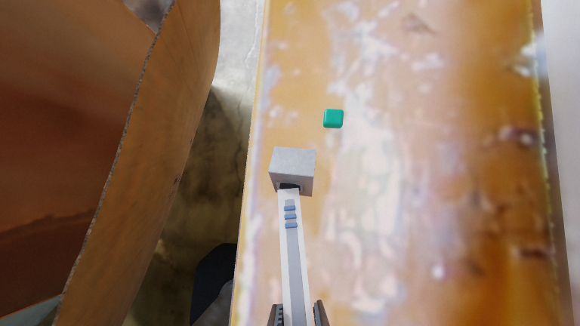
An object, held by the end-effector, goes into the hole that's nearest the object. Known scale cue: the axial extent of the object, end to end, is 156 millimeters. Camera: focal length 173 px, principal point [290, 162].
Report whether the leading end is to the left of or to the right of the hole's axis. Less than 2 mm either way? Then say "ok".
ok

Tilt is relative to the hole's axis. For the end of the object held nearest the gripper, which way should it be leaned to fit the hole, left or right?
left

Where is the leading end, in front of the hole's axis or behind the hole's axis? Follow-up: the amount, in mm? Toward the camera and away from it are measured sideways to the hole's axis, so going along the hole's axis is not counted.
Can't tell exactly from this view: probably between 5.0 mm in front and 6.0 mm behind. A closer look or another angle would help.
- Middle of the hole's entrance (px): [289, 187]
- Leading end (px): [288, 191]
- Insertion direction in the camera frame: [0.16, -0.84, 0.52]
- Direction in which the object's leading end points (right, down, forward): [-0.08, -0.84, 0.54]
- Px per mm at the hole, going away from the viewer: 0.4
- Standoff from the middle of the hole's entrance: 5.0 mm
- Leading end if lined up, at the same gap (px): [288, 191]
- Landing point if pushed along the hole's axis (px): [289, 186]
